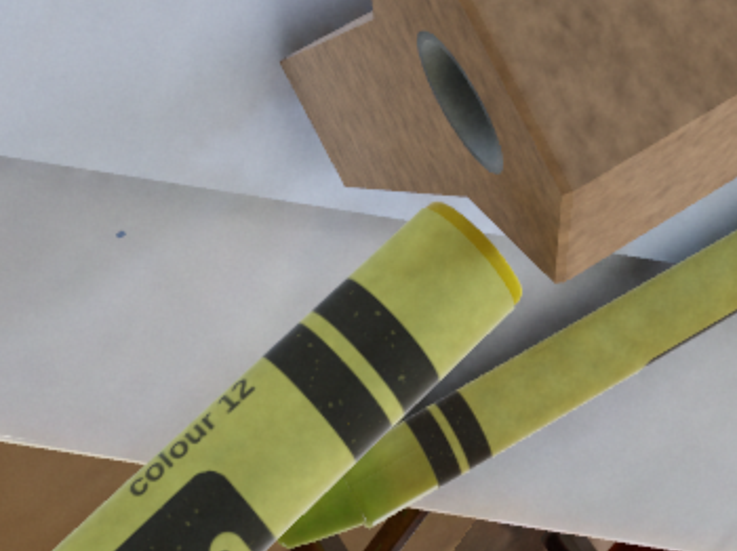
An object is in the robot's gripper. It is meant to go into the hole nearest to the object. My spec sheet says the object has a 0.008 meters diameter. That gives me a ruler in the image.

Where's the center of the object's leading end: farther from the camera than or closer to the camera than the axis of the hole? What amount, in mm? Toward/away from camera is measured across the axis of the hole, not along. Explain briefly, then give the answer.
Leading end at (478, 247), hole at (459, 102)
Gap along the axis ≈ 3.6 mm
Pushed straight in, it lands at (528, 218)
Its miss has a component of 3.5 px closer to the camera
Scale that way ≈ 4.0 px/mm
Offset = 3.5 / 4.0 = 0.9 mm
Answer: closer, 0.9 mm
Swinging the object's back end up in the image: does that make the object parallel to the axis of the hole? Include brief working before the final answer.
Leading end at (478, 247)
20 mm back along its center line: (225, 488)
If it were straight, that would be at (180, 424)
The difference has a component of 77.8 px down in the image
At about 18.04 px/mm, that's 77.8 / 18.04 = 4.3 mm
Its back end leans asin(4.3 / 20) = 12° that way, so its leading end points up in the image
Answer: yes
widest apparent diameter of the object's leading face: 135 px
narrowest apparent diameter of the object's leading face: 30 px
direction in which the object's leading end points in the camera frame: [0.72, -0.61, 0.34]
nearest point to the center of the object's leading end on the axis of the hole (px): (409, 130)
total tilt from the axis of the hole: 13°
